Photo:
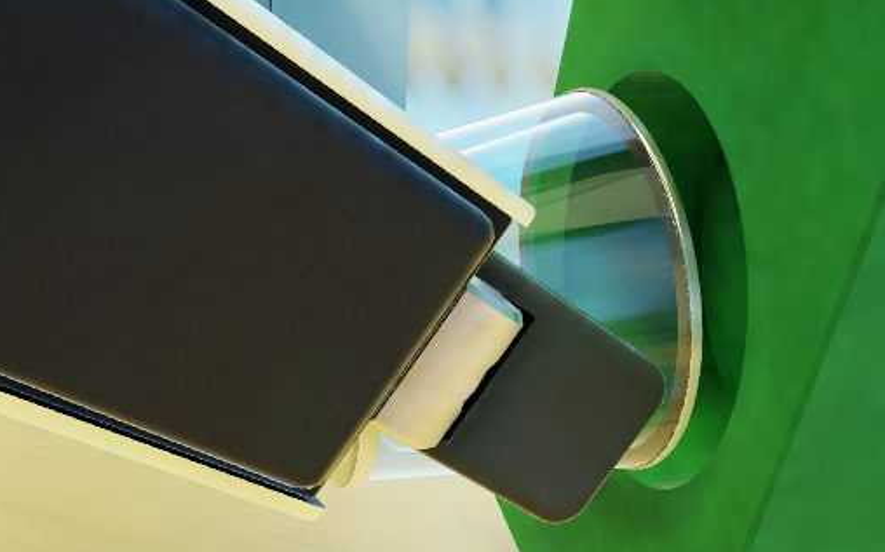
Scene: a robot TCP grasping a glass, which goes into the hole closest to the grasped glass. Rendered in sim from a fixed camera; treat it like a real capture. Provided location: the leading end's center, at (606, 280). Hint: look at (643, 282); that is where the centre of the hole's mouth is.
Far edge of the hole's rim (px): (564, 287)
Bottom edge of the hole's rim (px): (653, 487)
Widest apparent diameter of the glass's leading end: 383 px
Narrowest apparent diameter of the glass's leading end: 167 px
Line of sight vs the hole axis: 65°
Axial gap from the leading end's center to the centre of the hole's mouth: 5 mm
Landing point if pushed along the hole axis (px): (639, 278)
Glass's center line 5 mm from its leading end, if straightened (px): (570, 283)
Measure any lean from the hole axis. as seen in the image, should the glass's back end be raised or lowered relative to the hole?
it should be raised.
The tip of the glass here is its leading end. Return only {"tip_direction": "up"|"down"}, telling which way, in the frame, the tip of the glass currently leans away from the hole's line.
{"tip_direction": "up"}
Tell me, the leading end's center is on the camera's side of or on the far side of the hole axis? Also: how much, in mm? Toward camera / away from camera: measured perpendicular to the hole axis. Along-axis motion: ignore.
Far side, 1 mm
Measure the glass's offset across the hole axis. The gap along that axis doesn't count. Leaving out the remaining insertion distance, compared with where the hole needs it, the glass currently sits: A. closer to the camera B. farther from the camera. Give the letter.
B
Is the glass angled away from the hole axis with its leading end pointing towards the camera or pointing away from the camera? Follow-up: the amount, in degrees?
Away, 1°
